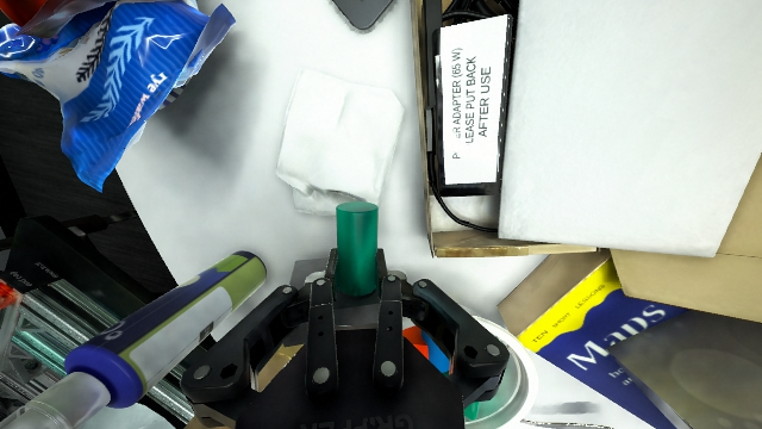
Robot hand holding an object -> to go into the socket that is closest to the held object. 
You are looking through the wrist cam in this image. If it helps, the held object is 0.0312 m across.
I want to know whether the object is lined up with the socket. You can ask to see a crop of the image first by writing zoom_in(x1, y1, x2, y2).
zoom_in(280, 160, 440, 320)
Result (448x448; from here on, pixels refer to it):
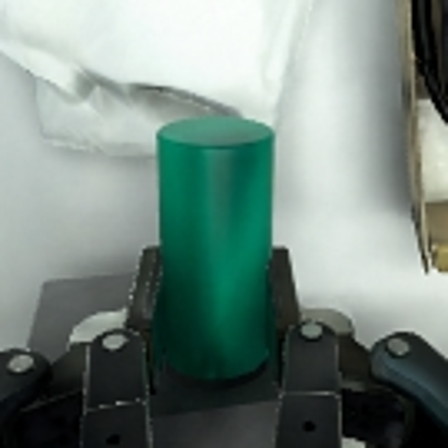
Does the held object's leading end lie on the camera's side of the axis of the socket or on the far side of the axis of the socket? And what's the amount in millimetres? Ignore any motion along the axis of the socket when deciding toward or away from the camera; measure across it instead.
far side, 0.1 mm
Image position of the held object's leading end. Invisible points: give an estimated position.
[217, 347]
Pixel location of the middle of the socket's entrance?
[216, 355]
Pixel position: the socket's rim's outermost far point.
[216, 324]
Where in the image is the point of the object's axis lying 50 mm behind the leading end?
[216, 188]
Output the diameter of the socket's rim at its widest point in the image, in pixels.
110 px
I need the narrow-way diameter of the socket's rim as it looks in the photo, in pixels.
65 px
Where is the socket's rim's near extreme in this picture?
[217, 390]
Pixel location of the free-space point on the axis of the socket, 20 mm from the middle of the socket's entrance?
[216, 294]
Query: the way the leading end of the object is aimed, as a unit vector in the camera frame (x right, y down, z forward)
[-0.02, 0.96, 0.29]
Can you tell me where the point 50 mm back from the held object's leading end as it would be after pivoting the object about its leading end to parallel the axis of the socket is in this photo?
[215, 188]
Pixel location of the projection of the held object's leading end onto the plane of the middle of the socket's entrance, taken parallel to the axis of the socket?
[217, 354]
